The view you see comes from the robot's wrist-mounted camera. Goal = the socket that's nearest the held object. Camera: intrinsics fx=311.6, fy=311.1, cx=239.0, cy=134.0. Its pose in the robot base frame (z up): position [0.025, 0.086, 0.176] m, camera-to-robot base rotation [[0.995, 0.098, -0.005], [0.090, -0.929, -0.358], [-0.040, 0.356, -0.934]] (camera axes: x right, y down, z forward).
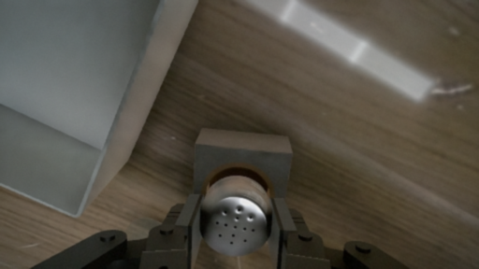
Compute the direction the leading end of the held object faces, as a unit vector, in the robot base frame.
[-0.01, -0.17, -0.99]
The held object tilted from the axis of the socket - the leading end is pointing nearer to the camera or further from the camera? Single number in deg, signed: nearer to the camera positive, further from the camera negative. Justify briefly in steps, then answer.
Leading end at (236, 207)
20 mm back along its center line: (235, 226)
If it were straight, that would be at (234, 233)
The difference has a component of 6.3 px nearer to the camera
At about 1.87 px/mm, that's 6.3 / 1.87 = 3.4 mm
Its rear end leans asin(3.4 / 20) = 10° that way, so its leading end points further from the camera
Final answer: -10
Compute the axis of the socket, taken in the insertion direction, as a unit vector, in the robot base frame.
[0.00, 0.00, -1.00]
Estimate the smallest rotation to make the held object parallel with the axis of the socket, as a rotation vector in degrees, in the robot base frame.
[10, 0, 0]
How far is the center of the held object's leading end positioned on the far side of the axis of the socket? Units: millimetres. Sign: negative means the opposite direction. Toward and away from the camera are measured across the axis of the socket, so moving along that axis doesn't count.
-3.7
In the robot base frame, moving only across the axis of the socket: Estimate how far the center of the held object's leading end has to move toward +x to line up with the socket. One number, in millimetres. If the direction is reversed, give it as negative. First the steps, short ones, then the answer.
Move to the right ≈ 0.2 mm, along [1.00, 0.02, 0.00]
Move further from the camera ≈ 3.7 mm, along [0.02, -1.00, 0.00]
x: 0.2 × 1.0 + 3.7 × 0.02 = 0.3 mm
Final answer: +0.3
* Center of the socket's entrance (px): (237, 195)
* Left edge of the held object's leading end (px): (203, 204)
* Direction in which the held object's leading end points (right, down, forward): [0.02, -0.20, 0.98]
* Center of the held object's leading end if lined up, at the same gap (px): (236, 213)
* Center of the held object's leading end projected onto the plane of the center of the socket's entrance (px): (238, 189)
